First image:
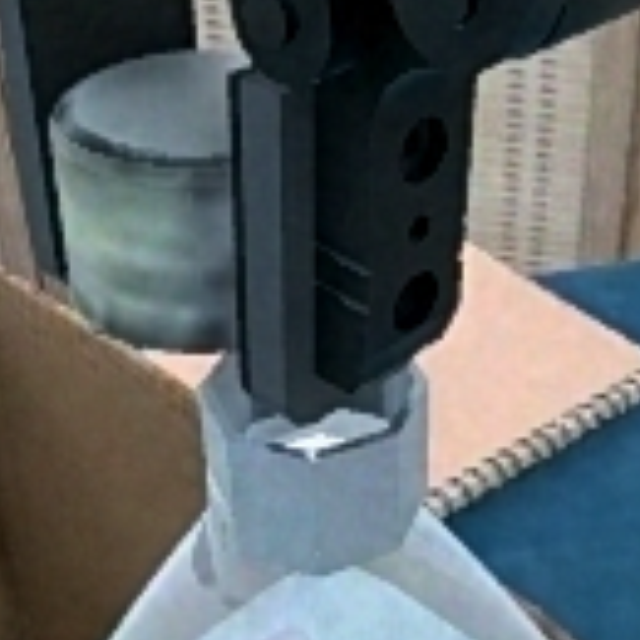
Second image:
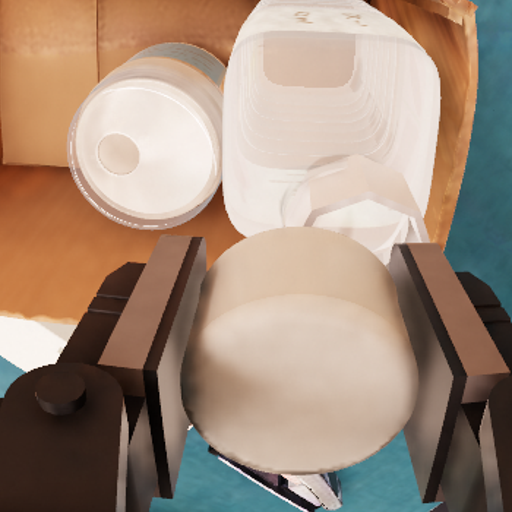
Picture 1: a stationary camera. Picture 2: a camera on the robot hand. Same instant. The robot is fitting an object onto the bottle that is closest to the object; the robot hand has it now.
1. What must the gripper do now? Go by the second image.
Swing the object's rear end 3.1 degrees further from the camera, pivoting on its leading end. Move the object 11.6 mm to the right and 1.9 mm nearer to the camera. Then guide it straight on.
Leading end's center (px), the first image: (213, 275)
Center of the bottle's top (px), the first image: (312, 383)
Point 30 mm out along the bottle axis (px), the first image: (296, 148)
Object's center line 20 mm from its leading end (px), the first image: (202, 110)
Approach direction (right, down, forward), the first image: [0.04, 0.83, 0.56]
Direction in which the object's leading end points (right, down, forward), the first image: [0.00, 0.85, 0.52]
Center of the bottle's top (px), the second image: (361, 260)
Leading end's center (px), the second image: (297, 316)
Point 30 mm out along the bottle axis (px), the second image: (386, 374)
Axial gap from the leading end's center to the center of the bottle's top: 11.8 mm
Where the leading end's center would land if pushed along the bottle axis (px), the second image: (297, 277)
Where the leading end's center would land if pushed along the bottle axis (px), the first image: (223, 359)
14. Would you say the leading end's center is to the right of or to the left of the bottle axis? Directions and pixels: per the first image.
Left
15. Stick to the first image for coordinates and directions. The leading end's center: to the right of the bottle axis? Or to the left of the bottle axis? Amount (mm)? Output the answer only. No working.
Left, 10.0 mm
